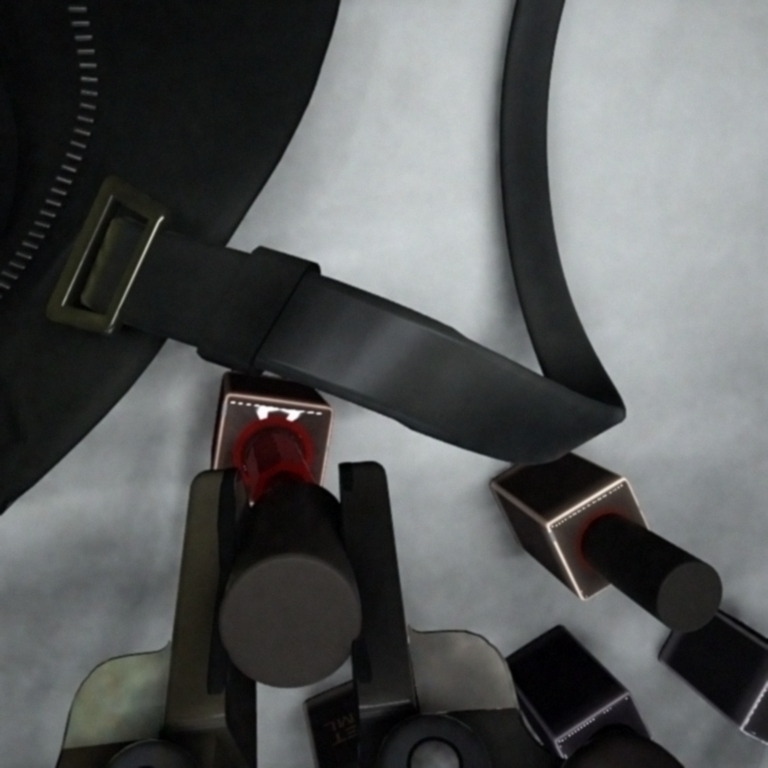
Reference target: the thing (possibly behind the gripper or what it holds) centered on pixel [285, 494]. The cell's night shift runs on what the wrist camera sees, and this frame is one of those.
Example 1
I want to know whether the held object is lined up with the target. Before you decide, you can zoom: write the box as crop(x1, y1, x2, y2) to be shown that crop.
crop(130, 410, 370, 650)
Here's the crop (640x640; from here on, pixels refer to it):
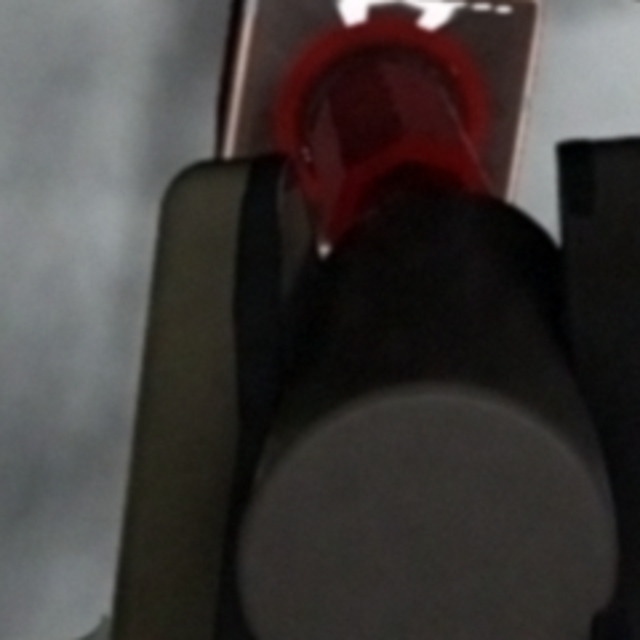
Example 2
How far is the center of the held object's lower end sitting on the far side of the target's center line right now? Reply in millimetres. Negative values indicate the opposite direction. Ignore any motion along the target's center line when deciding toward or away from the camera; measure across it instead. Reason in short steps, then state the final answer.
Leading end at [445, 318], target at [415, 224]
Gap along the axis ≈ 20.7 mm
Pushed straight on, it lands at [415, 223]
Its miss has a component of 0.7 px towards the camera
Scale that way ≈ 13.2 px/mm
Offset = 0.7 / 13.2 = 0.1 mm
Answer: -0.1
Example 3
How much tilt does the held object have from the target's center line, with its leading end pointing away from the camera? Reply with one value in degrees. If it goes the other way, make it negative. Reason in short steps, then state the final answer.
Leading end at [445, 318]
30 mm back along its center line: [431, 522]
If it were straight, that would be at [512, 531]
The difference has a component of 33.7 px towards the camera
At about 19.76 px/mm, that's 33.7 / 19.76 = 1.7 mm
Its rear end leans asin(1.7 / 30) = 3° that way, so its leading end points away from the camera
Answer: 3
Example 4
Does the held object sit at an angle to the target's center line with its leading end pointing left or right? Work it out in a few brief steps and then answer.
Leading end at [445, 318]
30 mm back along its center line: [431, 522]
If it were straight, that would be at [512, 531]
The difference has a component of 74.0 px left
At about 21.71 px/mm, that's 74.0 / 21.71 = 3.4 mm
Its rear end leans asin(3.4 / 30) = 7° that way, so its leading end points right
Answer: right
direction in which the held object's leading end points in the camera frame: [-0.10, -0.12, 0.99]
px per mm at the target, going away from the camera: 13.2
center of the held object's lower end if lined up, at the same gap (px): [445, 319]
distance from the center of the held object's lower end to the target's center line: 0.1 mm
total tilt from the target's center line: 7 deg
